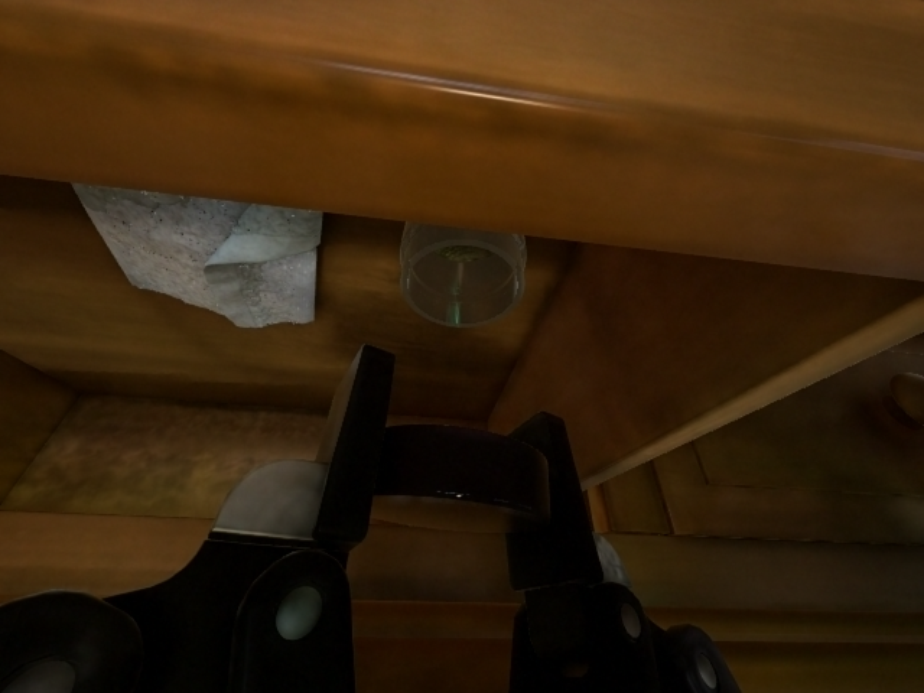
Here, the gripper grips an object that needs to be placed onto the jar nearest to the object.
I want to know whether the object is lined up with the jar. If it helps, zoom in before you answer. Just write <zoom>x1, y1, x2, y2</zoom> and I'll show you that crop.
<zoom>250, 180, 650, 580</zoom>
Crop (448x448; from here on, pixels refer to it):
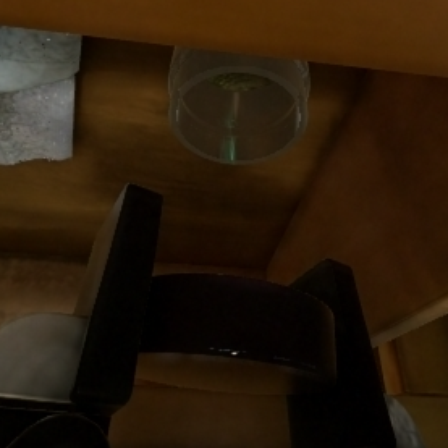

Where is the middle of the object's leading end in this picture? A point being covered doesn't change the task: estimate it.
(224, 313)

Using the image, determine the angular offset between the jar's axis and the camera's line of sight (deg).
46

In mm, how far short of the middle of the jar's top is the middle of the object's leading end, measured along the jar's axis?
51.2 mm

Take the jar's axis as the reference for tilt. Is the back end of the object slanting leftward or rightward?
It slants leftward.

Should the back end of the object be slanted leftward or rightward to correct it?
It should be slanted rightward.

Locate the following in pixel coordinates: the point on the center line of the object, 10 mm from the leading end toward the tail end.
(219, 366)

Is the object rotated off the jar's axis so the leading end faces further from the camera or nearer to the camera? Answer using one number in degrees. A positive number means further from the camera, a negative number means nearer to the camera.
0

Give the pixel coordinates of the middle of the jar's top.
(238, 123)

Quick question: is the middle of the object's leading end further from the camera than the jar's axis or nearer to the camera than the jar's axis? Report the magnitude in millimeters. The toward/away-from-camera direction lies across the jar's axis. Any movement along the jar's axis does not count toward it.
3.8 mm further

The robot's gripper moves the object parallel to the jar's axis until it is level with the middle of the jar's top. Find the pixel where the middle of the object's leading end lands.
(232, 132)

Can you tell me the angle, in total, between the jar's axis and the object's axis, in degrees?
4
